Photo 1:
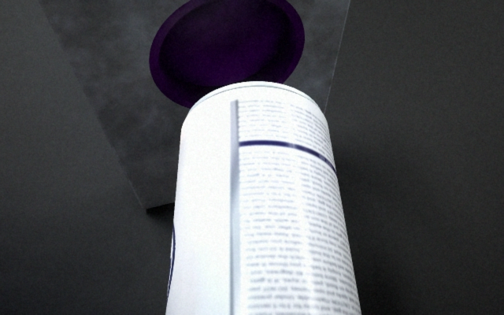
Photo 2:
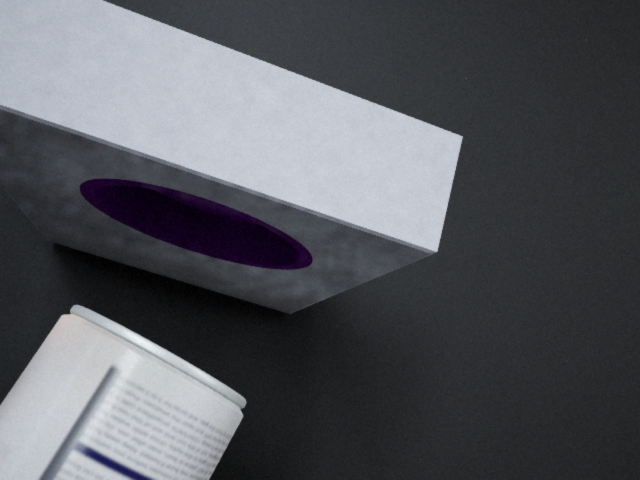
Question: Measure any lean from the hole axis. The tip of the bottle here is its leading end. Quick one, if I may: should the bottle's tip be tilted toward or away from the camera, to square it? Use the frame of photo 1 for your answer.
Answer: Toward

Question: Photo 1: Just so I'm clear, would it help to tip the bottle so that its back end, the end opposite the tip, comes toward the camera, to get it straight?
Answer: No

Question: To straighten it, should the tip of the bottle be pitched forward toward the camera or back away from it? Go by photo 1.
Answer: The tip should be pitched forward toward the camera.

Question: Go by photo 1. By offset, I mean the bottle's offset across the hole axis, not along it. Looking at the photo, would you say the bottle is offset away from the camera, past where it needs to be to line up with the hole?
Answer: Yes

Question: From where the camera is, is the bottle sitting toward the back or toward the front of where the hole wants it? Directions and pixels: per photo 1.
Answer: back

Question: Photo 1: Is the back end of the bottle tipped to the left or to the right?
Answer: left

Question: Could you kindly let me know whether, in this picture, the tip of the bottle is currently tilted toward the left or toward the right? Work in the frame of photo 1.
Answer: The tip is tilted toward the right.

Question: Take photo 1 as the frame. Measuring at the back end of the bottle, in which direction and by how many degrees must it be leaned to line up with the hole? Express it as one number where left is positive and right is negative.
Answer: -12.7°
